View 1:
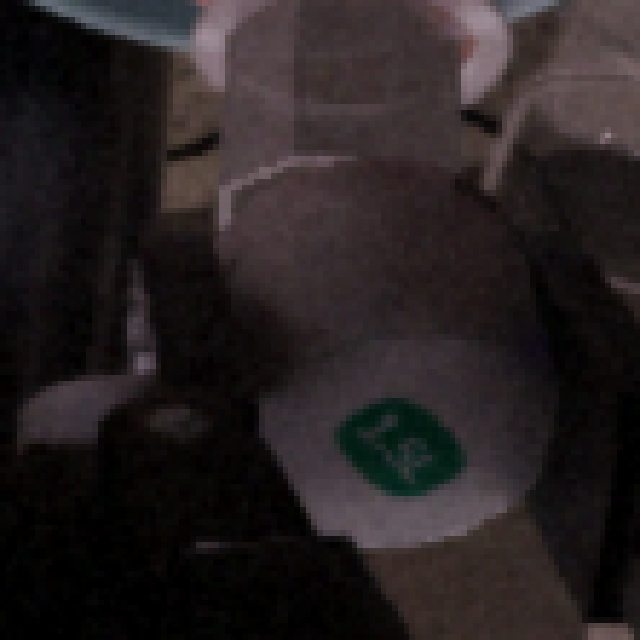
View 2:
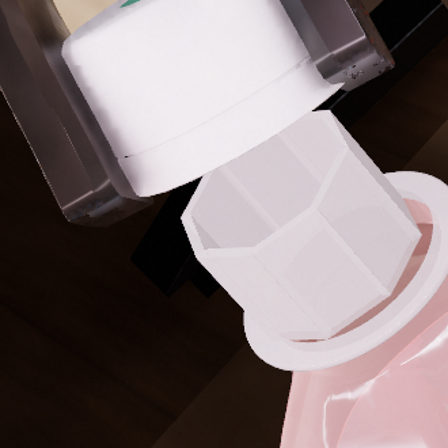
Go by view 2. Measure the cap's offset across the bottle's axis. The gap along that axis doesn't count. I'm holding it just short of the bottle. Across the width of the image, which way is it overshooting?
To the right.
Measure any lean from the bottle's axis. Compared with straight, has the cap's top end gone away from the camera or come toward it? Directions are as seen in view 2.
Away
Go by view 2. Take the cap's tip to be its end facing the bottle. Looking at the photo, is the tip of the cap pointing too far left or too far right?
It's pointing too far left.
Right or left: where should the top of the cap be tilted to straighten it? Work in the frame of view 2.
left
